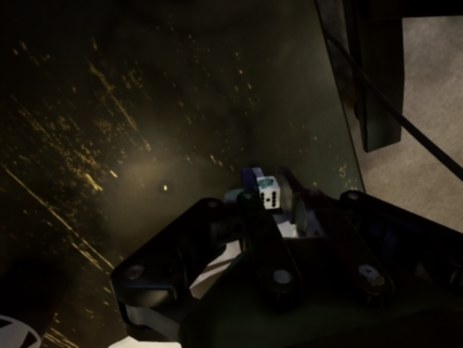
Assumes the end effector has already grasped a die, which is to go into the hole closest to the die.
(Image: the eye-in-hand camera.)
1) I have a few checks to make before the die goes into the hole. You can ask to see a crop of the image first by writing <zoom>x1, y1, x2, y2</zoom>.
<zoom>230, 160, 330, 260</zoom>
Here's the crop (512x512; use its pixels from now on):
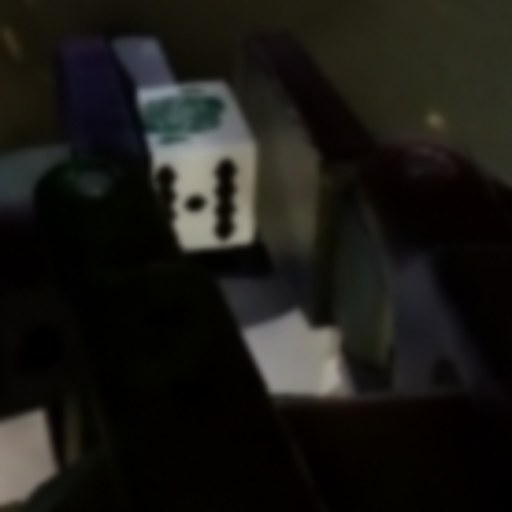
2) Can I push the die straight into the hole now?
No. Twist the die 4 deg clockwise, as seen from its tail end. Then slide it straight in.
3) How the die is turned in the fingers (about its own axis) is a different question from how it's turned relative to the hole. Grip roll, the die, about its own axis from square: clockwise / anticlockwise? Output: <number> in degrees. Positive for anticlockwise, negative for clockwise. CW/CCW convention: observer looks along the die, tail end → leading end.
3
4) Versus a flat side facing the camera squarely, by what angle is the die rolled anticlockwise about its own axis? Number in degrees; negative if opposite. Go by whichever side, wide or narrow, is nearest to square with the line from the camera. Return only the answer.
14
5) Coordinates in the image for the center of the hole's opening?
(182, 231)
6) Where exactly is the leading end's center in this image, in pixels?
(180, 216)
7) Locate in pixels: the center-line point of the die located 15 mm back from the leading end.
(183, 121)
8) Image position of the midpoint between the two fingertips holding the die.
(174, 103)
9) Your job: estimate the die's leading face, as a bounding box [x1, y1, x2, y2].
[110, 175, 256, 260]
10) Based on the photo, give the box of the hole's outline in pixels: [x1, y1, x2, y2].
[111, 190, 260, 275]
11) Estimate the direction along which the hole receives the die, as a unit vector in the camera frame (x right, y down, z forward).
[0.02, 0.86, 0.51]
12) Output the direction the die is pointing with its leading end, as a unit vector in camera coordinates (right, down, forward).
[0.05, 0.86, 0.51]
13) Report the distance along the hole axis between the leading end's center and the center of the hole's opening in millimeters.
2.4 mm
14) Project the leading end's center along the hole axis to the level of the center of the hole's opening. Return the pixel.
(180, 230)
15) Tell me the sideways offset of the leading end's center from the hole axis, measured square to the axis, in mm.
0.4 mm
